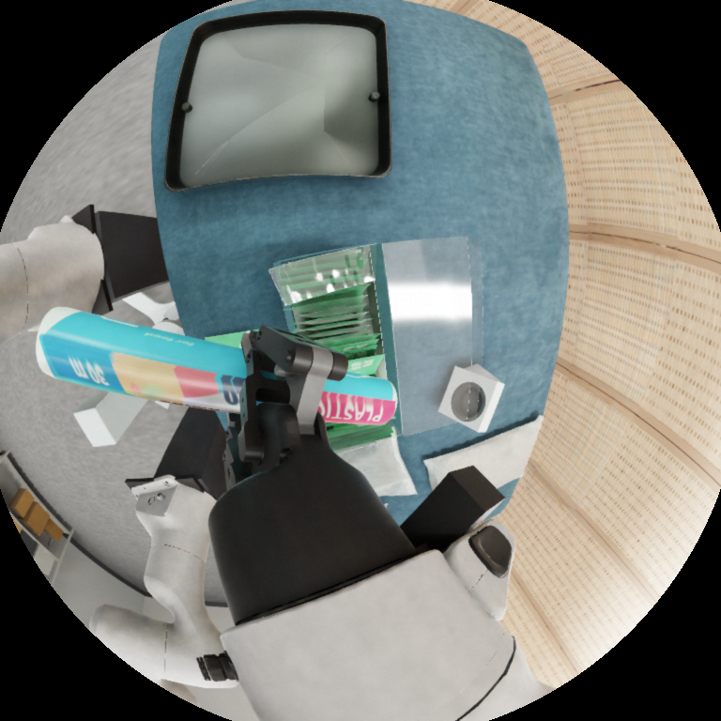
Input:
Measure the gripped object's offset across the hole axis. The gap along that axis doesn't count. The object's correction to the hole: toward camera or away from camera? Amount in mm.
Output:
Away from camera, 7 mm.

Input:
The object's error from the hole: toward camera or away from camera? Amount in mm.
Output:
Toward camera, 7 mm.

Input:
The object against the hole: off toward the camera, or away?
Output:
toward the camera

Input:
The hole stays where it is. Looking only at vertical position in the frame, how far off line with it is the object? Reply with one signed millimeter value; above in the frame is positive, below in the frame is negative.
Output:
-16 mm

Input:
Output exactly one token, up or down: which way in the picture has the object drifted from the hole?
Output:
down

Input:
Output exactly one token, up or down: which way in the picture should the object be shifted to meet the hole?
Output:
up
